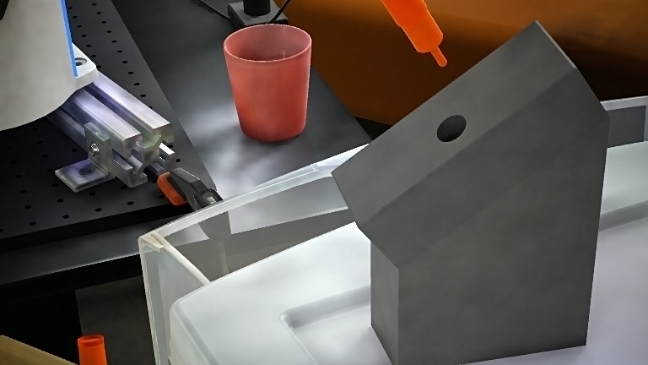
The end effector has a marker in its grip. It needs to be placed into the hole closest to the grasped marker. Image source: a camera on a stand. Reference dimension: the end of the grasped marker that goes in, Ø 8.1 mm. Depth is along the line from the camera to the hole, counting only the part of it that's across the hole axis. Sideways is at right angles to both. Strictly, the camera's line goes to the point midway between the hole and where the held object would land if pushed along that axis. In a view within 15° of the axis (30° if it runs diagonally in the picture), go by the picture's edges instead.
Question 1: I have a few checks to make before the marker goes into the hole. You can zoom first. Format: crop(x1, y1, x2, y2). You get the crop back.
crop(350, 0, 560, 210)
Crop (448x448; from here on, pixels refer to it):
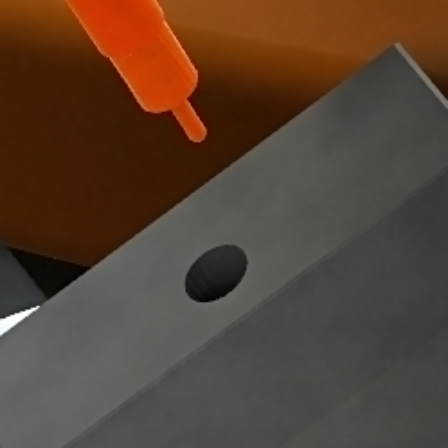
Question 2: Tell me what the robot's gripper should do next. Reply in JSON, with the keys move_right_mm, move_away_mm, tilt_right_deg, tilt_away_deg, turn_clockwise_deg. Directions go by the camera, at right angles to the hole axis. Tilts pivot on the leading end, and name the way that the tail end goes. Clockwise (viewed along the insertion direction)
{"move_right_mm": -9.2, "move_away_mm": -1.8, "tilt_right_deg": -4, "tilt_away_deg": 0, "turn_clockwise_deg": 0}
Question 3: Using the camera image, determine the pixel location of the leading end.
[201, 139]
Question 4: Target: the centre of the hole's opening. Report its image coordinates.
[215, 273]
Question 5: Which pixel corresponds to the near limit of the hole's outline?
[230, 292]
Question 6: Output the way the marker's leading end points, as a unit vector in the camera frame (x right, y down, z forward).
[0.48, 0.60, 0.63]
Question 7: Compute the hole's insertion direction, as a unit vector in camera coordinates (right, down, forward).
[0.54, 0.56, 0.63]
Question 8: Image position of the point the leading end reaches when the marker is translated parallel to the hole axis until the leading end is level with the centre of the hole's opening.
[265, 222]
